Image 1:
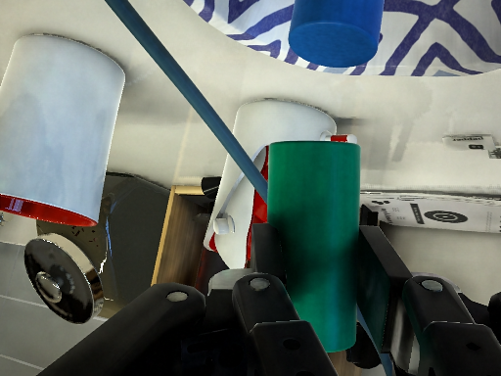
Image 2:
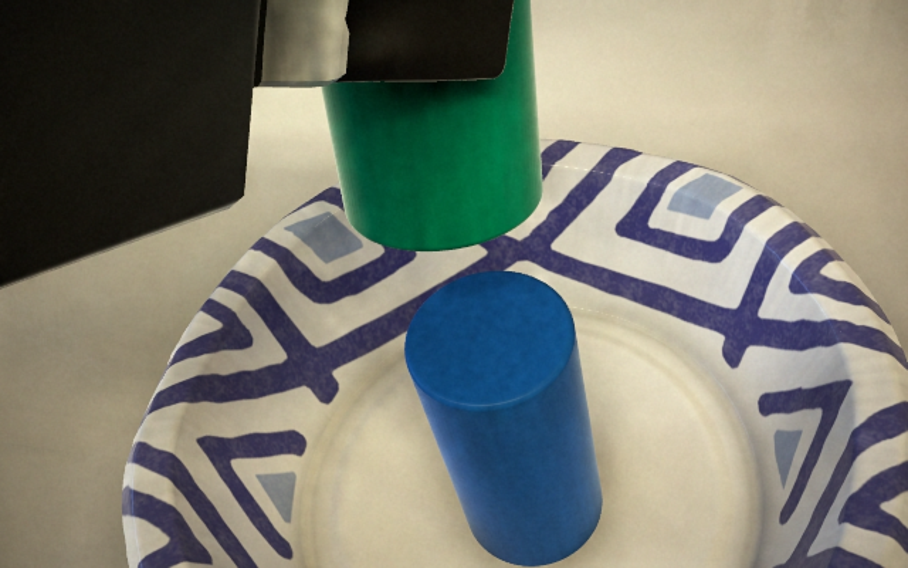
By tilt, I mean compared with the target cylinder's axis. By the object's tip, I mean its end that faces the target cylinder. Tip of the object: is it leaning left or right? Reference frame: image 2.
Left.
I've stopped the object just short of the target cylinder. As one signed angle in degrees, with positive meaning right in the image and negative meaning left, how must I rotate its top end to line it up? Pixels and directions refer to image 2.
-7°
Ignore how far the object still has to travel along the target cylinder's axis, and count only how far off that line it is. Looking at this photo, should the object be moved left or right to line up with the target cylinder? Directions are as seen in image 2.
It should be moved right.
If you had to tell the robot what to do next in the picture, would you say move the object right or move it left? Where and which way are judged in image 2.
I'd say move it right.
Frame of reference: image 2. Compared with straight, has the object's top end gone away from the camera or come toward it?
Away
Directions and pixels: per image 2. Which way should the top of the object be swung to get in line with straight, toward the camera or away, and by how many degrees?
Toward the camera, 15°
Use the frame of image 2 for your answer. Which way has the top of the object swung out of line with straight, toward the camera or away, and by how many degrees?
Away from the camera, 15°
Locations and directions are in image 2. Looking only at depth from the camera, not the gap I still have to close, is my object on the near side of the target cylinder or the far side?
It's on the near side.
